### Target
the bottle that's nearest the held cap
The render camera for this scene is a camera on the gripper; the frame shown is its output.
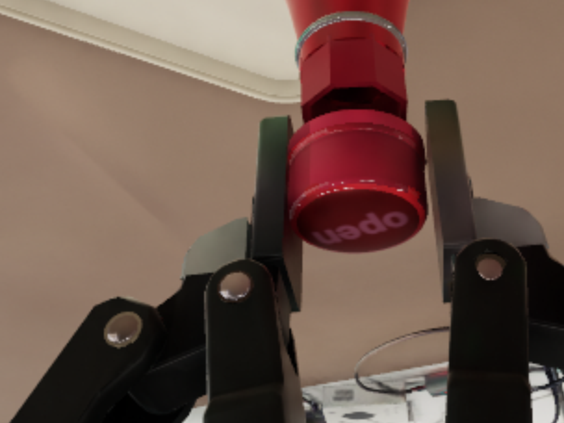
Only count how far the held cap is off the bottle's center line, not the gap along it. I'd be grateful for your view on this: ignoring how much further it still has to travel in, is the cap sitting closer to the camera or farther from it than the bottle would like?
farther
